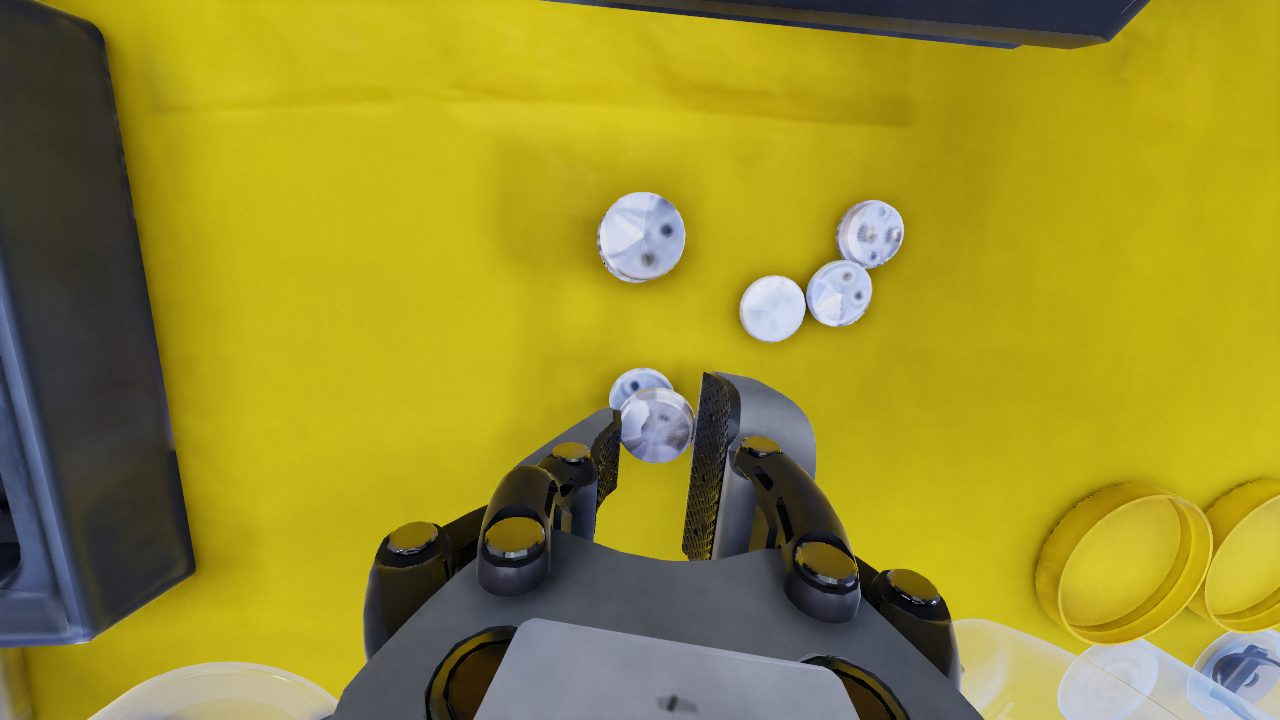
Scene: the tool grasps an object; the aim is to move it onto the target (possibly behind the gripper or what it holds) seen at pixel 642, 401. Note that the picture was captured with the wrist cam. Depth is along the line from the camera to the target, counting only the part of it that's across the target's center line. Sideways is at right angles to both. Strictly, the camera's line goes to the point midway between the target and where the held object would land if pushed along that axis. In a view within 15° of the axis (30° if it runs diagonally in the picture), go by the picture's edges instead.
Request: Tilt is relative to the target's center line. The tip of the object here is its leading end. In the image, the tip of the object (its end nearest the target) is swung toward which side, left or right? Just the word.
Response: right

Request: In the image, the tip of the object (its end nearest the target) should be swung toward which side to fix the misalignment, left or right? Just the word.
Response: left

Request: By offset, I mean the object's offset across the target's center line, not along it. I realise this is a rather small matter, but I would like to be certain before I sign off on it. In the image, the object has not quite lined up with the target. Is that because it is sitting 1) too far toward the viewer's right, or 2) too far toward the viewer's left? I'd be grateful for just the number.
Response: 1

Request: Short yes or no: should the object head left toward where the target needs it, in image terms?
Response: Yes
